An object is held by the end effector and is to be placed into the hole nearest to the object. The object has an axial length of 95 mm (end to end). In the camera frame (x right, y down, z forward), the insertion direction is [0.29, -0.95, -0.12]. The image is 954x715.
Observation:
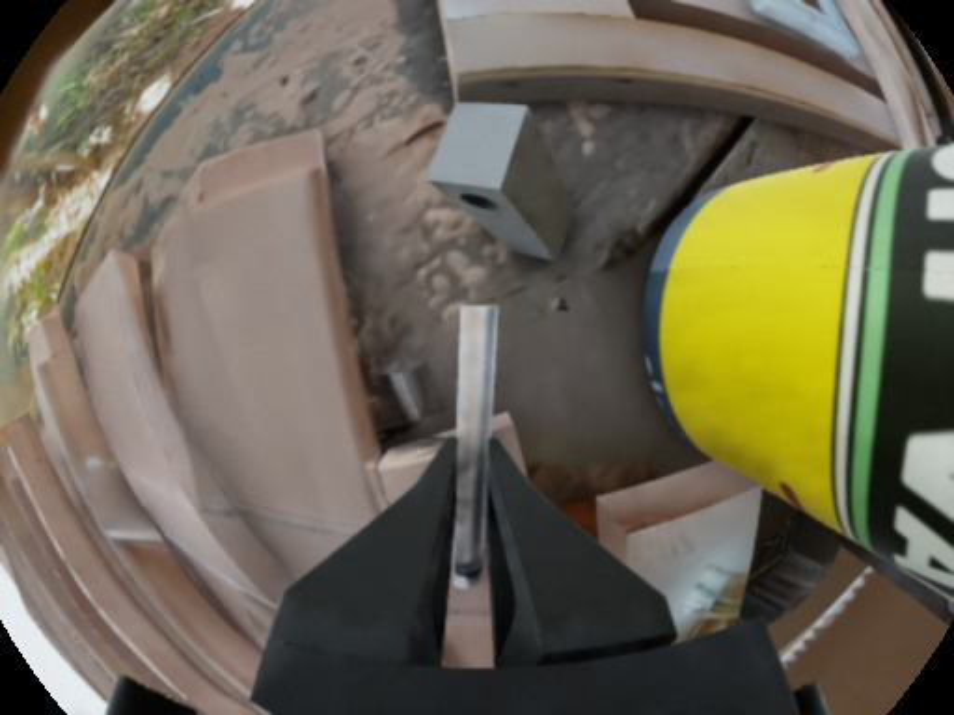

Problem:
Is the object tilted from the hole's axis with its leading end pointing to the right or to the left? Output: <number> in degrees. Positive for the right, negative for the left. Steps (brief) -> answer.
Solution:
Leading end at (479,304)
50 mm back along its center line: (473,469)
If it were straight, that would be at (431,462)
The difference has a component of 41.3 px to the right
At about 3.24 px/mm, that's 41.3 / 3.24 = 12.7 mm
Its back end leans asin(12.7 / 50) = 15° that way, so its leading end points to the left
Answer: -15
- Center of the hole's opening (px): (479,202)
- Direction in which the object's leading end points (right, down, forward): [0.04, -0.99, -0.11]
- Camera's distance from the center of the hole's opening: 11.2 cm
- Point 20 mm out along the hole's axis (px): (458,266)
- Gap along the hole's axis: 28.7 mm
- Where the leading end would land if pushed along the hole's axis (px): (508,210)
